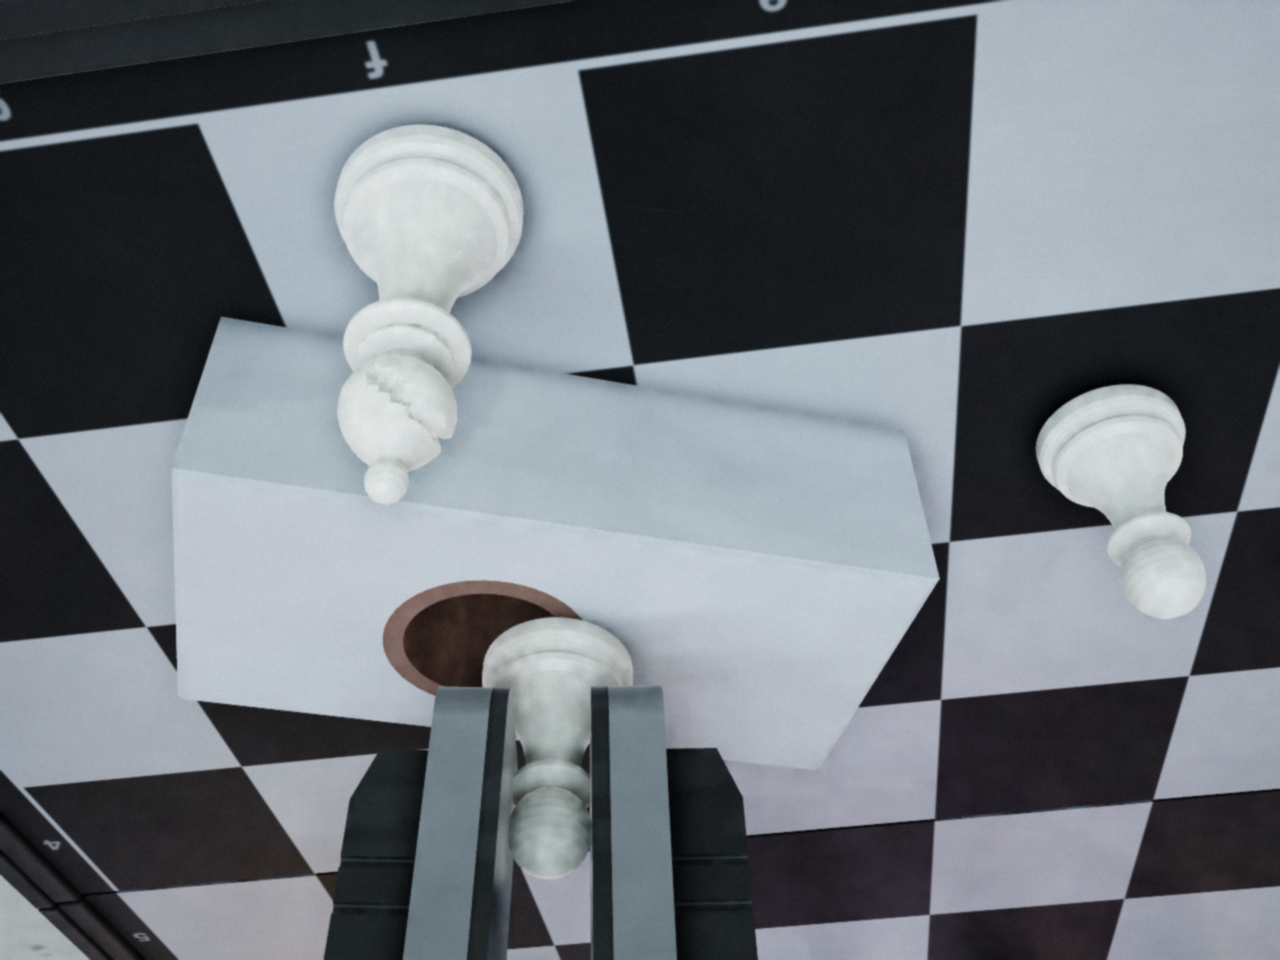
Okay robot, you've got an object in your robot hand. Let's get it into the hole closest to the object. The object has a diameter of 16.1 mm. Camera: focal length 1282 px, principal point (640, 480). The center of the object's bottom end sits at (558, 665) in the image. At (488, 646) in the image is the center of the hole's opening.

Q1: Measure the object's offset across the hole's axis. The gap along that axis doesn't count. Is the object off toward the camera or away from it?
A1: away
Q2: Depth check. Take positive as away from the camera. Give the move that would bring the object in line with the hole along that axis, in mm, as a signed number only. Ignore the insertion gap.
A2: -1.8
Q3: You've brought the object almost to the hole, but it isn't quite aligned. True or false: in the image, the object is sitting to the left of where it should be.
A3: False
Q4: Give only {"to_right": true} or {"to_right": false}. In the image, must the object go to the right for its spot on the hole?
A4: {"to_right": false}
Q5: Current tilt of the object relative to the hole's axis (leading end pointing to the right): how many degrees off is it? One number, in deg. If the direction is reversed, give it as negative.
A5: 1
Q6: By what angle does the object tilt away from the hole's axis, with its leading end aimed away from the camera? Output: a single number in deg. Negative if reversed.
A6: 7
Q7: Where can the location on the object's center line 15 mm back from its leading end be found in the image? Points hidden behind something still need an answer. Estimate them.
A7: (552, 777)
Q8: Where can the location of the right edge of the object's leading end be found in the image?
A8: (632, 669)
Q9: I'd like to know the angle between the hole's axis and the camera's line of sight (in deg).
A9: 53
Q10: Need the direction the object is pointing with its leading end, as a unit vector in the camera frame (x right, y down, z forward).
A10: [-0.01, -0.63, 0.77]
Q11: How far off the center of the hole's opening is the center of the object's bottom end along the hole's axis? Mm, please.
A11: 0.8 mm
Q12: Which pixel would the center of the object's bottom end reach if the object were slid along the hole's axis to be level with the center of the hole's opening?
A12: (558, 659)
